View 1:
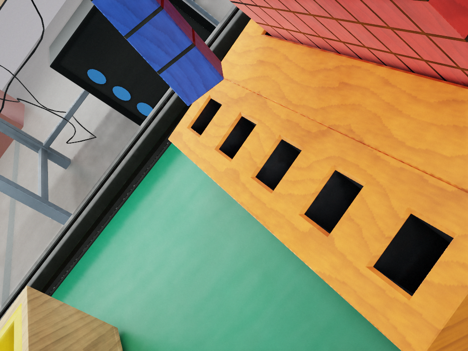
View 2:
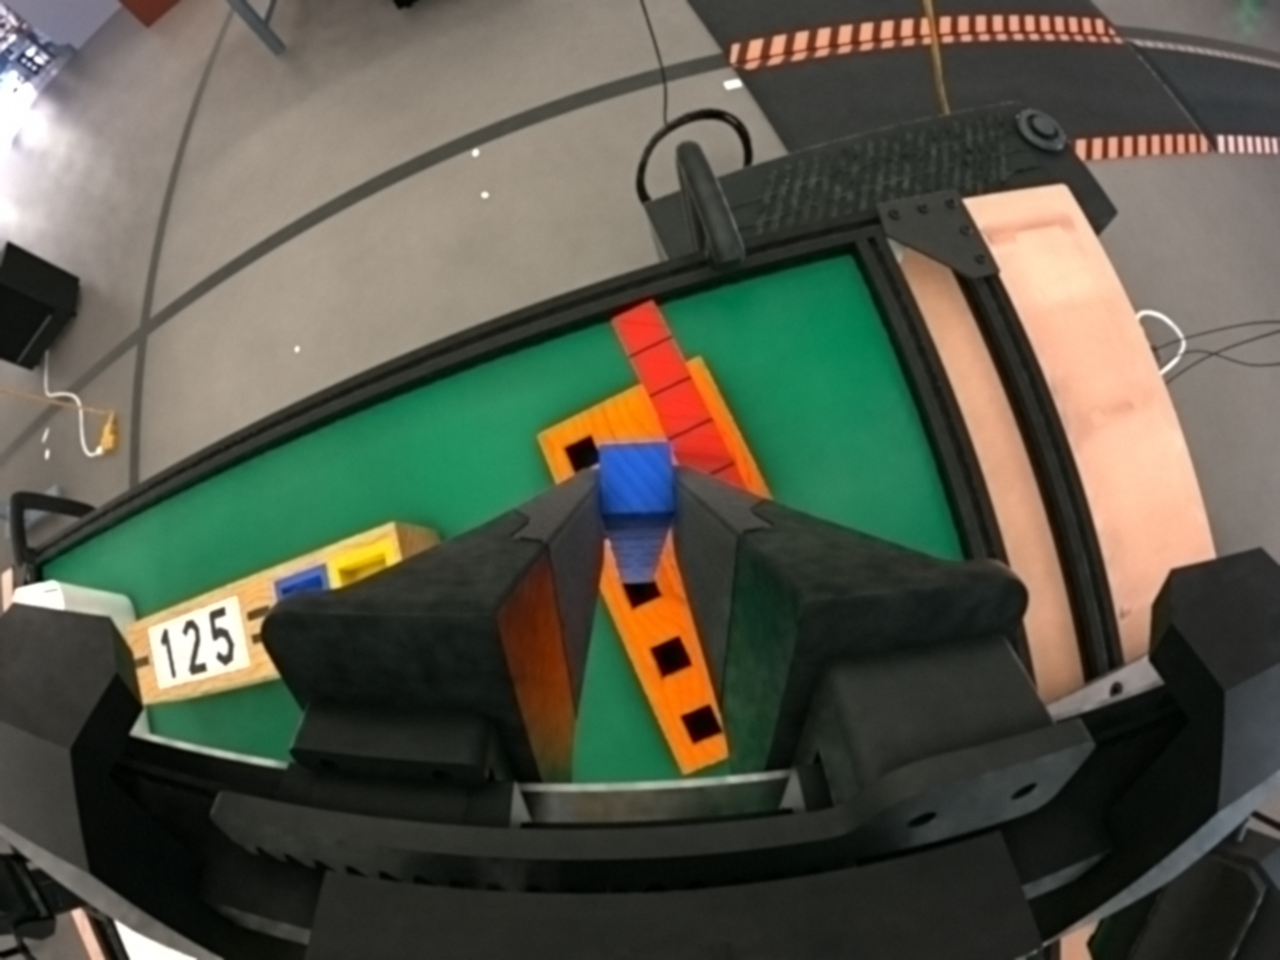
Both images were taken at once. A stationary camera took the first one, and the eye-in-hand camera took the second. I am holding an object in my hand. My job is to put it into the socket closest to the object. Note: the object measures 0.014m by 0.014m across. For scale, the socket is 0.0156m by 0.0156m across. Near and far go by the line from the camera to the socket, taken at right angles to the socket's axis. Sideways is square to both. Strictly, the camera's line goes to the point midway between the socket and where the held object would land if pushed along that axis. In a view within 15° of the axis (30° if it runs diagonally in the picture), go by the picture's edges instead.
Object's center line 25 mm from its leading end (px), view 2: (636, 558)
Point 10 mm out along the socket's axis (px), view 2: (636, 587)
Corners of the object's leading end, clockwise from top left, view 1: (187, 88), (221, 62), (224, 79), (188, 106)
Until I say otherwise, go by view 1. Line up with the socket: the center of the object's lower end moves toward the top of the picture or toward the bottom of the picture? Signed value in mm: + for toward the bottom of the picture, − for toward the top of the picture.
7.1
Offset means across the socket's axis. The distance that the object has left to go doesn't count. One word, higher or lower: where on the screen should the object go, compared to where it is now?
lower
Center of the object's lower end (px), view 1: (205, 84)
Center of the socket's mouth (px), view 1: (275, 162)
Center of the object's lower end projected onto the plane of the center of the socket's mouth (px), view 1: (279, 138)
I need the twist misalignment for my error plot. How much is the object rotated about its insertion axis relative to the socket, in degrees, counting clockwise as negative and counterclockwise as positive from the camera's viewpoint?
-21°
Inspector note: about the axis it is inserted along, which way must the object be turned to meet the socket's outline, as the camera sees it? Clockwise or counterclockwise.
counterclockwise
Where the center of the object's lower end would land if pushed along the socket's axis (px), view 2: (648, 567)
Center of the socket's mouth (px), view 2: (640, 587)
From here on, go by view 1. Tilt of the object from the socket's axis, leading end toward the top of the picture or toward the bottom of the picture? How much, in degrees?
11 deg down
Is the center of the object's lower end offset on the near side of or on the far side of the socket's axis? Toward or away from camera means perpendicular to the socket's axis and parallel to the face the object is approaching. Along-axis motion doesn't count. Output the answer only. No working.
Far side
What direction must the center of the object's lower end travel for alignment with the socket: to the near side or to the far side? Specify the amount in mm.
7.4 mm to the near side
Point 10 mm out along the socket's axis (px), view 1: (253, 147)
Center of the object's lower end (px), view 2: (636, 566)
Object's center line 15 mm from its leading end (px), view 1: (173, 48)
